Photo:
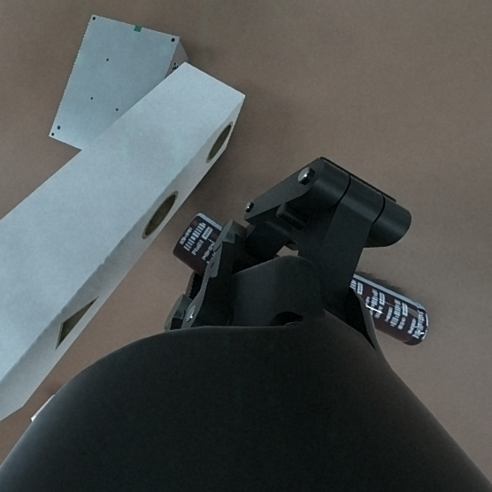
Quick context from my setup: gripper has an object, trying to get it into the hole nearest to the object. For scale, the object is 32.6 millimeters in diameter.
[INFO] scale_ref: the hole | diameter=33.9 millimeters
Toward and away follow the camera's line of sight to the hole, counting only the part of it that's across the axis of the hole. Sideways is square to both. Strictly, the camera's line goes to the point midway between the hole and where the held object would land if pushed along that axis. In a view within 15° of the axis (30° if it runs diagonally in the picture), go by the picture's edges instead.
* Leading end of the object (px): (186, 232)
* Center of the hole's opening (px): (161, 214)
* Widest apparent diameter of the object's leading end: 50 px
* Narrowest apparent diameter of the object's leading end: 5 px
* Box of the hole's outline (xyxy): [145, 194, 175, 235]
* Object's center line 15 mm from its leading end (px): (204, 246)
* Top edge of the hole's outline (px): (175, 194)
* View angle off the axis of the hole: 78°
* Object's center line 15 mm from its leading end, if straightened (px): (204, 246)
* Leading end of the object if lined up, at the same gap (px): (186, 233)
